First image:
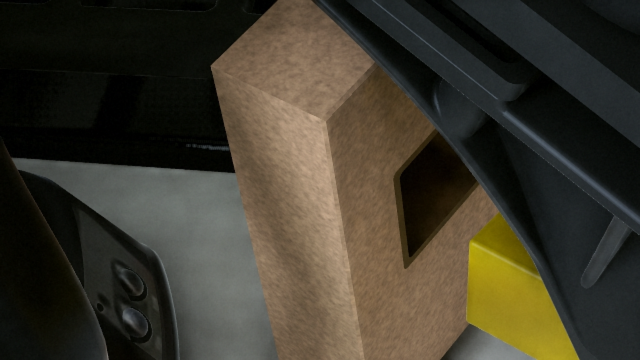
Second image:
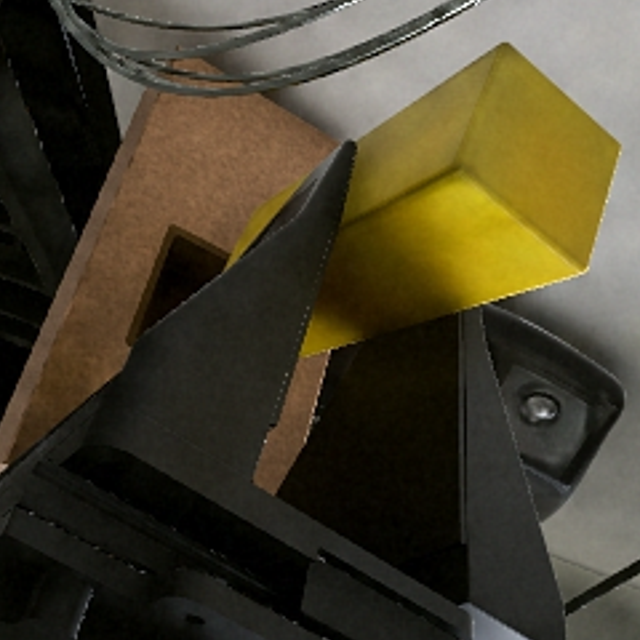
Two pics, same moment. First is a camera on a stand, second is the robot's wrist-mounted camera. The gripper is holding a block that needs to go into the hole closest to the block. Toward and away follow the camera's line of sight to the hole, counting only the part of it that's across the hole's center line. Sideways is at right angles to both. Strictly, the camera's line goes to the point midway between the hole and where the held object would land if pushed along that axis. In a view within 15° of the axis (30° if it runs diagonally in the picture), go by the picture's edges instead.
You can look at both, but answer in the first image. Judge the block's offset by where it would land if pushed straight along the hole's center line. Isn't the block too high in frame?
No

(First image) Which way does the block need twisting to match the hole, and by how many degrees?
Counterclockwise, 7.9°
